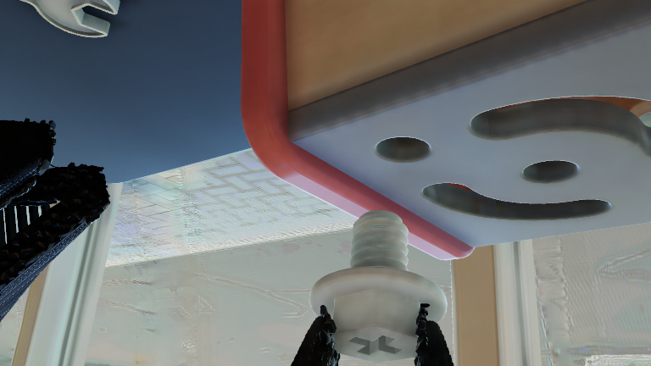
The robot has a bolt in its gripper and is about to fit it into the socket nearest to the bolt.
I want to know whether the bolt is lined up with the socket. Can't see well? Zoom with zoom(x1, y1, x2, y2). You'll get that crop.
zoom(190, 36, 520, 366)
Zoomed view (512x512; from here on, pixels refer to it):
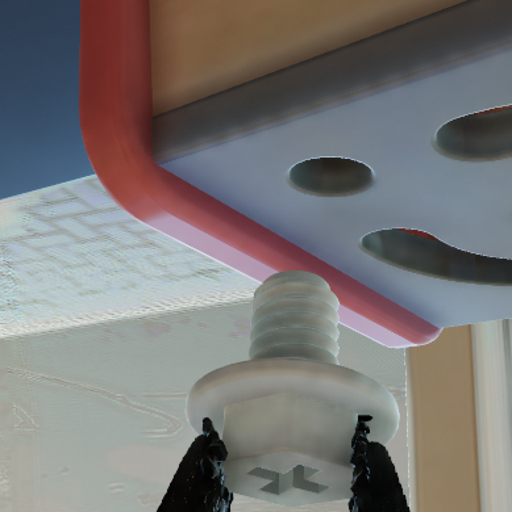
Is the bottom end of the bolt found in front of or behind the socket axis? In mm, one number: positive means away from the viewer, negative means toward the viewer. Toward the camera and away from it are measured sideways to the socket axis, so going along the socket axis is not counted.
-2.3
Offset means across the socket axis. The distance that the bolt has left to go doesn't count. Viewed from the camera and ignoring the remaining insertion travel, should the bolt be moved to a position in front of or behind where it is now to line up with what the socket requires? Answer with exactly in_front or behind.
behind
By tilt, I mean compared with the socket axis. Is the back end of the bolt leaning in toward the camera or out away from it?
toward
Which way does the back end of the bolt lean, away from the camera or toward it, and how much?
Toward the camera, 15 degrees.
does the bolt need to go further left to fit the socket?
no
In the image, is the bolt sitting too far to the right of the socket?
No
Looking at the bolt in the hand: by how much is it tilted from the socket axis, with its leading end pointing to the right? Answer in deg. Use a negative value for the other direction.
0
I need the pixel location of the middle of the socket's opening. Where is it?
(330,177)
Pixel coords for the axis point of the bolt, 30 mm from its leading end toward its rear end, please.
(287,449)
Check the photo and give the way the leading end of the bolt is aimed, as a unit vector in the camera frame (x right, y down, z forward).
[0.09, -0.79, 0.60]
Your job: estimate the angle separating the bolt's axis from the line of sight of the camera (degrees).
56 degrees
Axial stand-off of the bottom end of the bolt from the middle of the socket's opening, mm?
23.6 mm
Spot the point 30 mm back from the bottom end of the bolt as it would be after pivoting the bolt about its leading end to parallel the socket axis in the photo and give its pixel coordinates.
(289,463)
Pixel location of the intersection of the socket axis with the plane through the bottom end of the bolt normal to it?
(329,295)
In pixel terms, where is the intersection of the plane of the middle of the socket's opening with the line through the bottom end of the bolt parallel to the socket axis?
(296,171)
